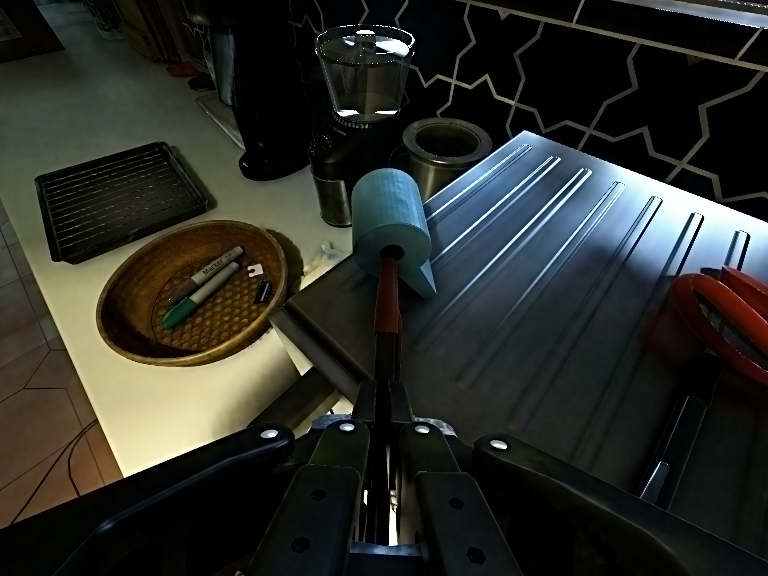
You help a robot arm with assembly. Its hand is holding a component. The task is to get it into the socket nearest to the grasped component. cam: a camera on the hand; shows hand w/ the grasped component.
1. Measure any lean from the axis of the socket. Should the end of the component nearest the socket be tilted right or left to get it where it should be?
left
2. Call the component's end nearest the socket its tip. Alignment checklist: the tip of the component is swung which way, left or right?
right
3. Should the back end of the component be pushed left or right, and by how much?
Right, 8°
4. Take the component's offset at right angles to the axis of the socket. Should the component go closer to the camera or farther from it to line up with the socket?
Closer
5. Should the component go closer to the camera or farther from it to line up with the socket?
Closer
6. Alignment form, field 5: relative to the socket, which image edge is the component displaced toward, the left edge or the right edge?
Left edge
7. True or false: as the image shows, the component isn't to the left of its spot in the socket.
False
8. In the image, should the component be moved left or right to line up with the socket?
Right
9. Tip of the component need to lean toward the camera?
No
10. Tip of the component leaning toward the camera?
Yes
